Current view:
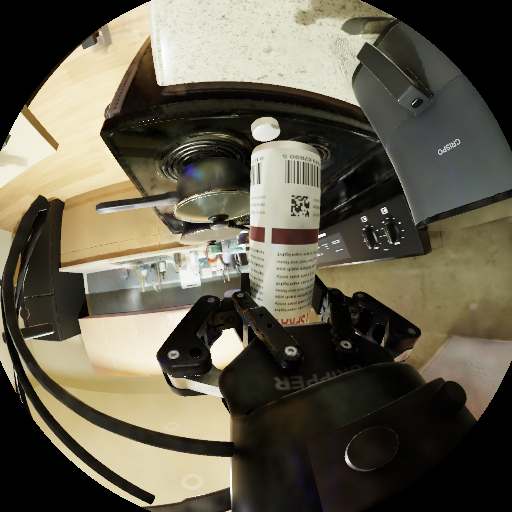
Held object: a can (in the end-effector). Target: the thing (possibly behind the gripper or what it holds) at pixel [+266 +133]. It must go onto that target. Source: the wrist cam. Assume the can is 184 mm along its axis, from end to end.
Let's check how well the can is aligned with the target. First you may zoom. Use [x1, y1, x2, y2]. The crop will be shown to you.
[180, 50, 410, 280]
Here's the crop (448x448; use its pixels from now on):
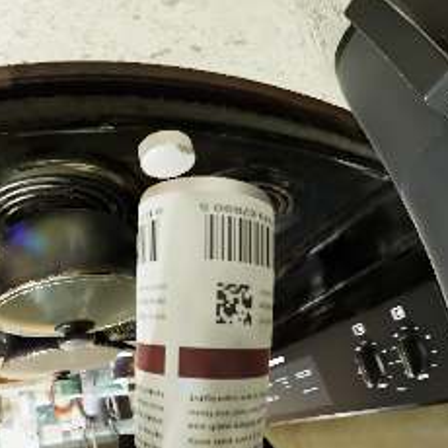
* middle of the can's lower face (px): (206, 197)
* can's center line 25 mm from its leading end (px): (205, 257)
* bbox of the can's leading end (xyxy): [142, 175, 269, 214]
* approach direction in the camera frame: [-0.17, -0.98, 0.08]
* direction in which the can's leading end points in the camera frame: [0.02, -0.97, -0.23]
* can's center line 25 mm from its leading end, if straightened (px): (221, 251)
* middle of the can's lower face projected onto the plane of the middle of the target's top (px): (187, 138)
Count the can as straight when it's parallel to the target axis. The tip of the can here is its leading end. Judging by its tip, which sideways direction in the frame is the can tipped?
Right
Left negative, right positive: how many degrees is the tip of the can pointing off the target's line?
14°
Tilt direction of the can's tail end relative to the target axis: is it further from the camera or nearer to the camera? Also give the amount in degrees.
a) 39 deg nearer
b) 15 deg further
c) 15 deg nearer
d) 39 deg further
b
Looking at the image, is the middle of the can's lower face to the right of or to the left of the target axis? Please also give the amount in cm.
right, 1.1 cm
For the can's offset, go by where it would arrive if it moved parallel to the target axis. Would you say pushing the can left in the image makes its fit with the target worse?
No
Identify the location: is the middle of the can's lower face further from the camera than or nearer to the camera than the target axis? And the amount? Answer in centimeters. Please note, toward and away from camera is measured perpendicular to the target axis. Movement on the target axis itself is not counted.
nearer, 1.4 cm
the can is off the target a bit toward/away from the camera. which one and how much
toward, 14 mm
